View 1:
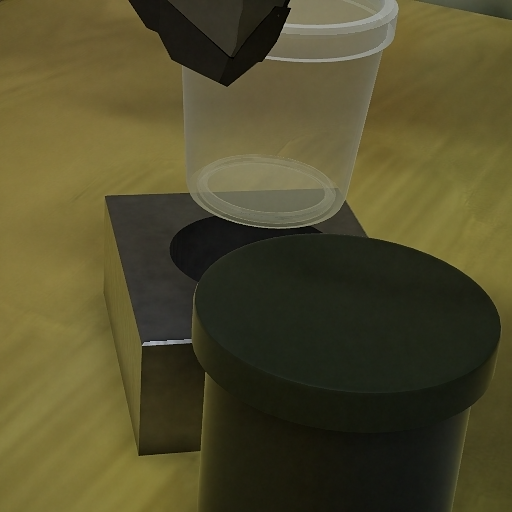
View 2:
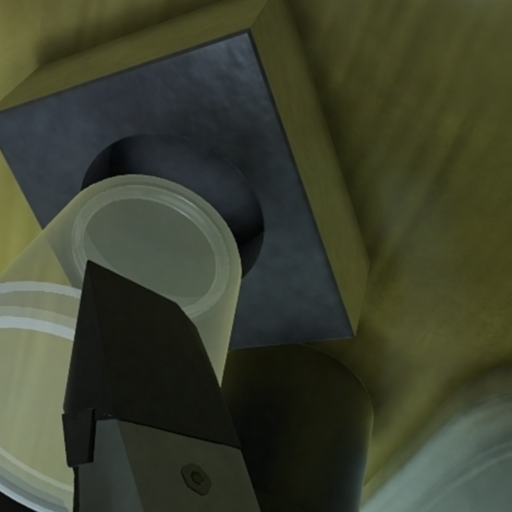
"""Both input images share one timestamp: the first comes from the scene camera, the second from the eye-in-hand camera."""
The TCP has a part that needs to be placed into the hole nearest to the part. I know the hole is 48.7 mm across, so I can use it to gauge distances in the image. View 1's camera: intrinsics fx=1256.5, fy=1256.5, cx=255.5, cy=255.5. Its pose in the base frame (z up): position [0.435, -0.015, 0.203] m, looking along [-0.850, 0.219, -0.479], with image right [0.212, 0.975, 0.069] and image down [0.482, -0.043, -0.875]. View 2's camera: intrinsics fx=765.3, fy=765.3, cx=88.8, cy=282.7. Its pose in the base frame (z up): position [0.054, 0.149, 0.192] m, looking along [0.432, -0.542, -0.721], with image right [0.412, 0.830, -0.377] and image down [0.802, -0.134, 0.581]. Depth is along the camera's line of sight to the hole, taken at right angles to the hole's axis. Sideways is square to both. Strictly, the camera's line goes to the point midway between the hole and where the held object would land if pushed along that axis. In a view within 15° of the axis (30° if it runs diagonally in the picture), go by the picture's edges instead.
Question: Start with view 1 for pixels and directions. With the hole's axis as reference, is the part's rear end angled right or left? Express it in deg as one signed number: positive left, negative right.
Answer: -1
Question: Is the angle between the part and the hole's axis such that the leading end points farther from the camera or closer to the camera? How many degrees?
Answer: 1° farther
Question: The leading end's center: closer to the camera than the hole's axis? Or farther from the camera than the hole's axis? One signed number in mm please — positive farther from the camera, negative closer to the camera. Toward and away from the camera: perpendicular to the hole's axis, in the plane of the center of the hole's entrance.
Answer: 1.8
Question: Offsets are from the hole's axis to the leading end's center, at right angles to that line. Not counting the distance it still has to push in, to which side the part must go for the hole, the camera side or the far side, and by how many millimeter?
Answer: To the camera side, 1.8 mm.
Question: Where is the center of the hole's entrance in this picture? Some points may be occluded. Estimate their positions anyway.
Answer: (256, 252)
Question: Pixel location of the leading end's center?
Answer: (265, 193)
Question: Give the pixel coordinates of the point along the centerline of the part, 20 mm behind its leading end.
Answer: (272, 127)
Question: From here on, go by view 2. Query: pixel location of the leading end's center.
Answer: (150, 252)
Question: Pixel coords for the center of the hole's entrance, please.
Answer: (168, 220)
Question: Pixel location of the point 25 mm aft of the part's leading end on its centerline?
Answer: (115, 319)
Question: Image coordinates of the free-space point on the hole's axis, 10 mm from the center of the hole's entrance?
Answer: (155, 241)
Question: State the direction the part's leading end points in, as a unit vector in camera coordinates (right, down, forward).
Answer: [0.35, -0.60, 0.72]
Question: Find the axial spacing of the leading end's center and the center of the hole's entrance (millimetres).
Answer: 17.6
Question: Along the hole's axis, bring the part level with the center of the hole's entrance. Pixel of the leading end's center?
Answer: (172, 214)
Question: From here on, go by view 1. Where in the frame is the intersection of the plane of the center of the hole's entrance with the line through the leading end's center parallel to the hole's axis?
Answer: (261, 249)
